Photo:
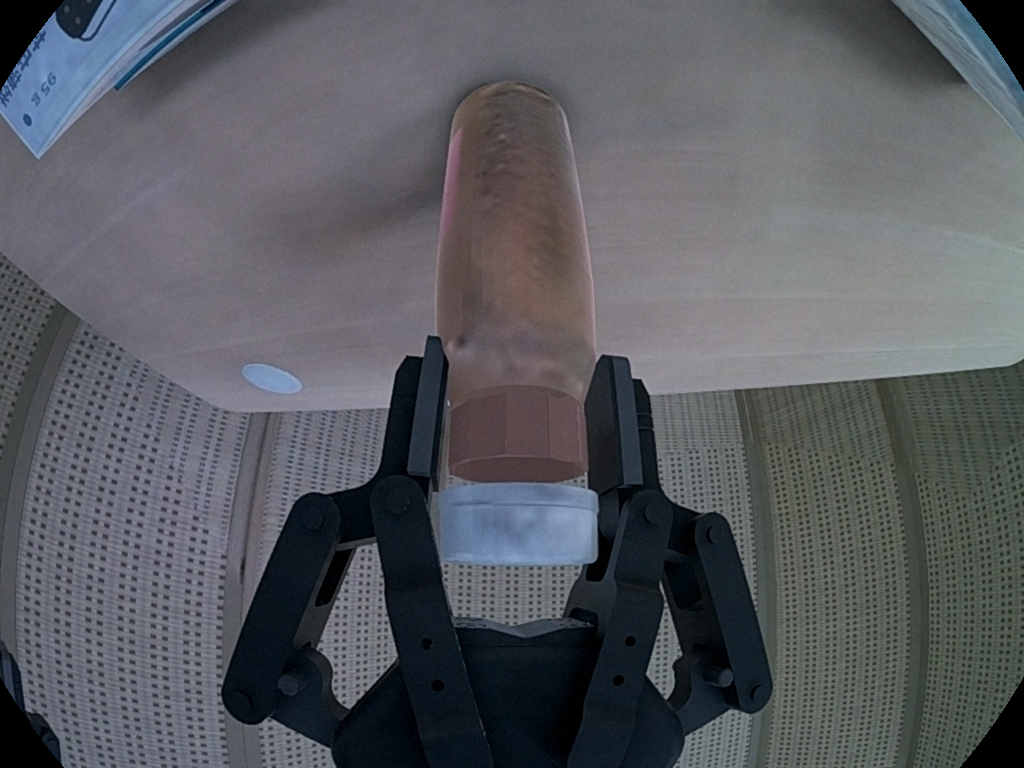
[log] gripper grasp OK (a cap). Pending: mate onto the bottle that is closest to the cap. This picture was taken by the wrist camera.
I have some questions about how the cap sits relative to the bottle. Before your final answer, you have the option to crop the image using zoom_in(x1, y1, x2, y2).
zoom_in(380, 400, 650, 670)
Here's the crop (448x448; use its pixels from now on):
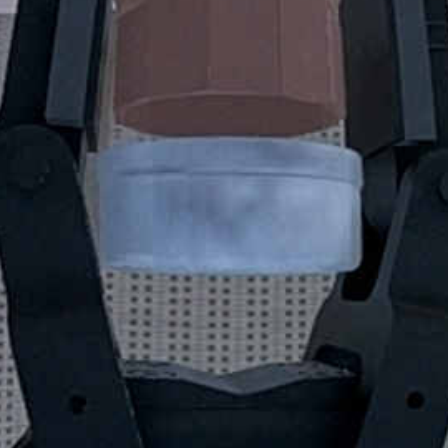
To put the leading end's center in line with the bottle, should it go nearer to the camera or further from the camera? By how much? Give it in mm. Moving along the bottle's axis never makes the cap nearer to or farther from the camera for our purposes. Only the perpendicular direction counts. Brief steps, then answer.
Leading end at (229,162), bottle at (228,122)
Gap along the axis ≈ 5.2 mm
Pushed straight on, it lands at (229,130)
Its miss has a component of 7.9 px further from the camera
Scale that way ≈ 1.38 px/mm
Offset = 7.9 / 1.38 = 5.7 mm
Final answer: 5.7 mm nearer
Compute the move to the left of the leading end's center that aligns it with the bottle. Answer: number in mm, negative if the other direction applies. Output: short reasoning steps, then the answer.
Leading end at (229,162), bottle at (228,122)
Gap along the axis ≈ 5.2 mm
Pushed straight on, it lands at (229,130)
Its miss has a component of 1.9 px to the right
Scale that way ≈ 6.51 px/mm
Offset = 1.9 / 6.51 = 0.3 mm
Final answer: 0.3
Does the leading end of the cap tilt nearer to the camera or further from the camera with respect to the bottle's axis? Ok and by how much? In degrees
0°
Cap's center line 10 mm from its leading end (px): (228,225)
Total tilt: 0°
